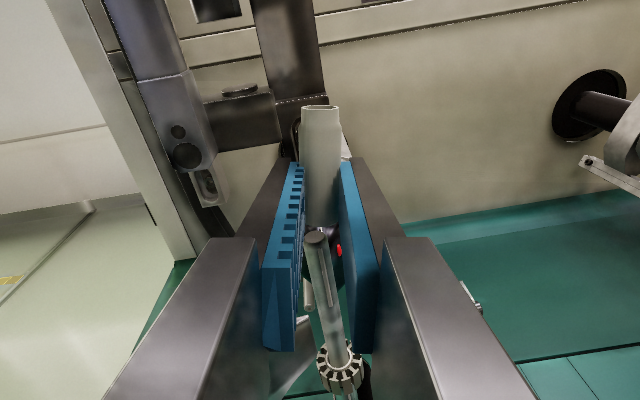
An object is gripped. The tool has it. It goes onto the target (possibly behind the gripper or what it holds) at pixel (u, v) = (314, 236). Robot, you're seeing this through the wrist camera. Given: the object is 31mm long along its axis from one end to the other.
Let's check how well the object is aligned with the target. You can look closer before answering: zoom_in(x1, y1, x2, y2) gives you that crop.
zoom_in(230, 90, 420, 280)
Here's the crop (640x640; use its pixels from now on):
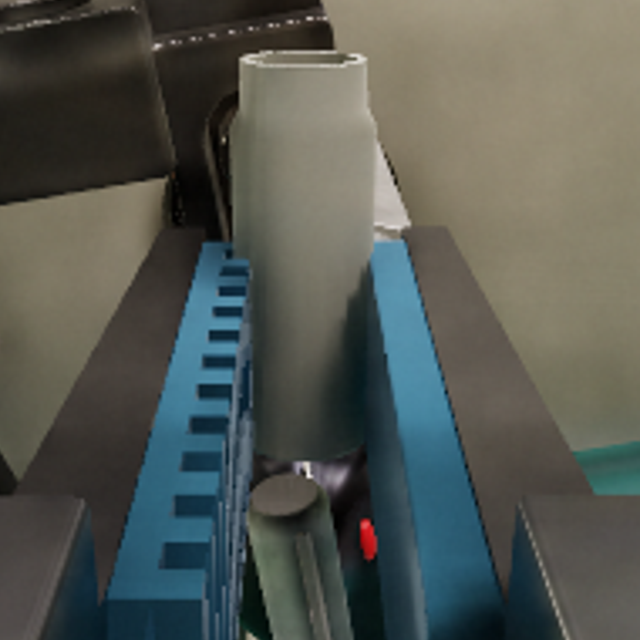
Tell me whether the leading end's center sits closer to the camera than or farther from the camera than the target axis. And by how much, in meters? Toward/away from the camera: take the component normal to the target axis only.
0.0000 m
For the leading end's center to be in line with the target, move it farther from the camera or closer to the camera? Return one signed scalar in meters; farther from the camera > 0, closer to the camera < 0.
0.0000
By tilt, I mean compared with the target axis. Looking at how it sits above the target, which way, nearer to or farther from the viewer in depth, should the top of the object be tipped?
Toward the viewer
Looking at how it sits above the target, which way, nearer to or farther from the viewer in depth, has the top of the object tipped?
Away from the viewer
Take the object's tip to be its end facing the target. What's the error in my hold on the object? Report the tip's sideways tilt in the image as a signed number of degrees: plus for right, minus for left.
-9.4°
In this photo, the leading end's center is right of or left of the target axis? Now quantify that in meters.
0.0026 m right
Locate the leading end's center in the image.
(303, 434)
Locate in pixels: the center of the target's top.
(283, 493)
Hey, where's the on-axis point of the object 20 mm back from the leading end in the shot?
(303, 200)
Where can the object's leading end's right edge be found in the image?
(368, 431)
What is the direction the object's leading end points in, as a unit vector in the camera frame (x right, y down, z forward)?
[0.00, 0.92, 0.39]
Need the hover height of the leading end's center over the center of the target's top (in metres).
0.0056
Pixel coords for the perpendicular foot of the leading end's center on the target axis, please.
(273, 440)
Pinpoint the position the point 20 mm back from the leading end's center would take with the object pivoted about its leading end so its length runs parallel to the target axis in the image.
(263, 214)
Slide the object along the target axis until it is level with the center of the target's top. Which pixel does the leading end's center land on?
(313, 487)
